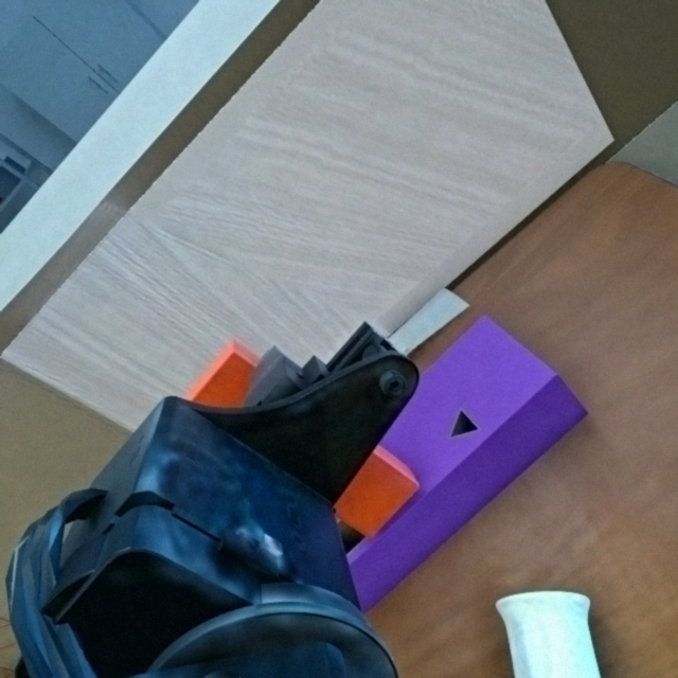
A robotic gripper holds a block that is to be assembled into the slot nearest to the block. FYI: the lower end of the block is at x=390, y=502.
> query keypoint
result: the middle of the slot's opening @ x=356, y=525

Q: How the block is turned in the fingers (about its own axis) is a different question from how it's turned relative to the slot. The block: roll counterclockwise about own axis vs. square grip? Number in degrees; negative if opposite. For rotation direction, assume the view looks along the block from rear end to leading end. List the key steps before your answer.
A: Across its leading end, its midline runs from x=366, y=528 to x=415, y=476
Square in the fingers, that would run from x=366, y=528 to x=414, y=476
So it's rolled about 1° clockwise
So: -1
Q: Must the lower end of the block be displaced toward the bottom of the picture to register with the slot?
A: Yes
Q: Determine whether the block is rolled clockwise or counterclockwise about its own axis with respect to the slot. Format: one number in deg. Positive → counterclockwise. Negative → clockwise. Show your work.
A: Across its leading end, its midline runs from x=366, y=528 to x=415, y=476
Matched to the slot, that would run from x=366, y=527 to x=415, y=477
So it's rolled about 2° counterclockwise
So: 2
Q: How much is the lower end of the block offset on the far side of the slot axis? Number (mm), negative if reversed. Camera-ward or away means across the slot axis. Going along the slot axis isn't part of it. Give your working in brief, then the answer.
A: Leading end at x=390, y=502, slot at x=356, y=525
Gap along the axis ≈ 4.1 mm
Pushed straight in, it lands at x=396, y=505
Its miss has a component of 29.3 px to the near side
Scale that way ≈ 2.0 px/mm
Offset = 29.3 / 2.0 = 14.6 mm
So: -14.6
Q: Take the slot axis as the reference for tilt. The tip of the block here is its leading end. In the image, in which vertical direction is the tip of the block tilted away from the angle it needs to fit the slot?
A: Down
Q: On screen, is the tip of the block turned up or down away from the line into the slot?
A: down
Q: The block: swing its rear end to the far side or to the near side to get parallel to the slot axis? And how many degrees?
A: Near side, 17°
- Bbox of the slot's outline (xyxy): [325, 488, 389, 562]
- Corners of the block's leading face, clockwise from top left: x=409, y=467, x=420, y=487, x=370, y=539, x=362, y=517
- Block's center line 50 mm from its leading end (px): x=292, y=435
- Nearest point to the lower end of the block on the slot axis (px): x=350, y=522
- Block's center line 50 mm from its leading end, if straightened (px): x=306, y=457
